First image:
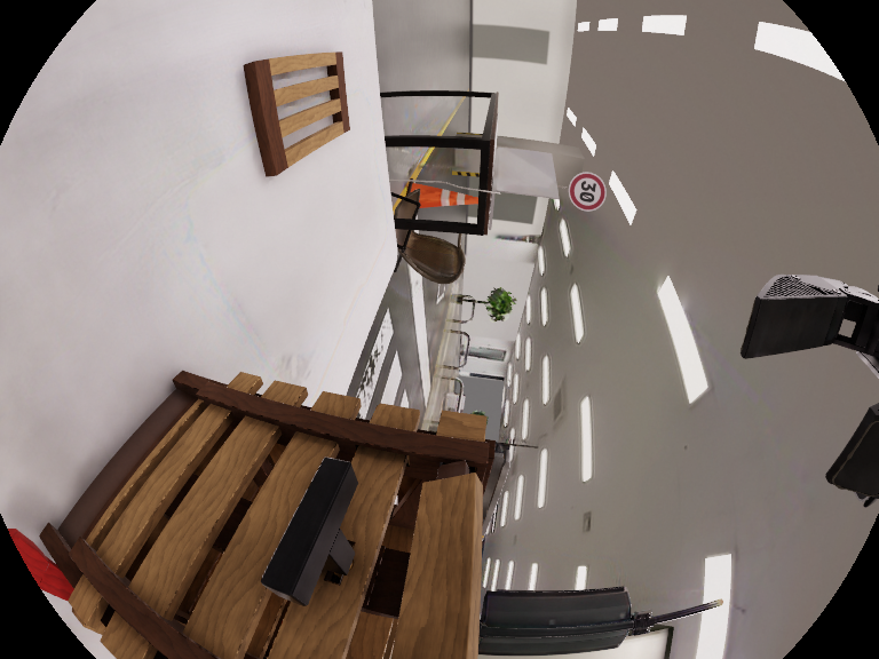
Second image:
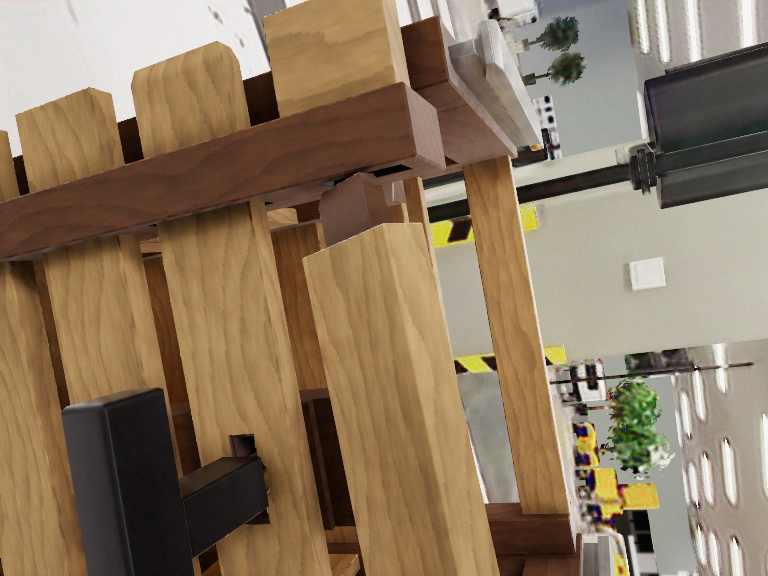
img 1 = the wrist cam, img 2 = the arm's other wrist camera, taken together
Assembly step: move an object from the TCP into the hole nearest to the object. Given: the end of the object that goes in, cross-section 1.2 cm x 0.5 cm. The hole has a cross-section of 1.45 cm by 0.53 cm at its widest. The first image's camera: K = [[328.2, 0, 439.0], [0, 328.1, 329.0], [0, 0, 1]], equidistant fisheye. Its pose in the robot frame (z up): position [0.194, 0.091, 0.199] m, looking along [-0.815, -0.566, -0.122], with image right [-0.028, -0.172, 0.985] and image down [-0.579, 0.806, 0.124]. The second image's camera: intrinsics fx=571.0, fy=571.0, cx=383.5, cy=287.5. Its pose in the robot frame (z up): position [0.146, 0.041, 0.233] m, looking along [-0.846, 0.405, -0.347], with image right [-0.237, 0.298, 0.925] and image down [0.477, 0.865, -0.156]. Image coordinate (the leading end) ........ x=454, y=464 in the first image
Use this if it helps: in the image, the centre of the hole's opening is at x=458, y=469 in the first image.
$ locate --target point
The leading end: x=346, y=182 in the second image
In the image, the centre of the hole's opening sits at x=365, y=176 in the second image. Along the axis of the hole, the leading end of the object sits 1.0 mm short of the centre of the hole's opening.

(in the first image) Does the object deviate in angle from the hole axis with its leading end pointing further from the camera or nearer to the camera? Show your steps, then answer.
If it were straight, the object would be seen about 54° from end-on
It's seen about 49° from end-on
Its tail end leans 54 - 49 = 5° nearer to the camera, so its leading end points further from the camera
So: further
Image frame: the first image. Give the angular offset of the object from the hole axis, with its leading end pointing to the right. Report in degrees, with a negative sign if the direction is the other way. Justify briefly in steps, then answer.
Leading end at x=454, y=464
50 mm back along its center line: x=443, y=576
If it were straight, that would be at x=431, y=578
The difference has a component of 11.0 px to the right
At about 3.13 px/mm, that's 11.0 / 3.13 = 3.5 mm
Its tail end leans asin(3.5 / 50) = 4° that way, so its leading end points to the left
So: -4
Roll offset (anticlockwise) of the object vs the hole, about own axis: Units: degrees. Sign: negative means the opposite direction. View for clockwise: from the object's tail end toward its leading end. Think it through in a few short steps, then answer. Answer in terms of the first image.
Across its leading end, its midline runs from x=441, y=467 to x=467, y=462
Matched to the hole, that would run from x=440, y=463 to x=467, y=466
So it's rolled about 26° anticlockwise
So: +26
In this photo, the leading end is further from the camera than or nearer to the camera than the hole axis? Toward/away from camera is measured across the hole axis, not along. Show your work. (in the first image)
The first image: leading end at x=454, y=464, hole at x=458, y=469
The second image: leading end at x=346, y=182, hole at x=365, y=176
Let g be the gap along the axis, d the offset away from the first image's camera, and s the offset to the right in the first image
s ≈ -1.9 mm
In the first image it looks -1.7 mm out along the axis: 0.82 g + 0.57 d = -1.7
In the second image it looks 0.4 mm out along the axis: 0.99 g + 0.16 d - 0.06 s = 0.4
Solving: g = 1.0 mm, d = -4.4 mm
So: nearer
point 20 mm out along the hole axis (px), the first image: x=451, y=509
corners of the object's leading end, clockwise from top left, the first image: x=439, y=464, x=465, y=458, x=468, y=465, x=443, y=470
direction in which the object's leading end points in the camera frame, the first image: [0.10, -0.43, 0.90]
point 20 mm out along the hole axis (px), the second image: x=384, y=289
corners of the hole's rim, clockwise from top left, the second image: x=321, y=184, x=398, y=165, x=408, y=169, x=334, y=187
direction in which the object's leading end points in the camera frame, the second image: [-0.21, -0.97, 0.09]
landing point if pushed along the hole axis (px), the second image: x=345, y=176
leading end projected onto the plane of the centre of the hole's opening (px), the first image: x=454, y=462
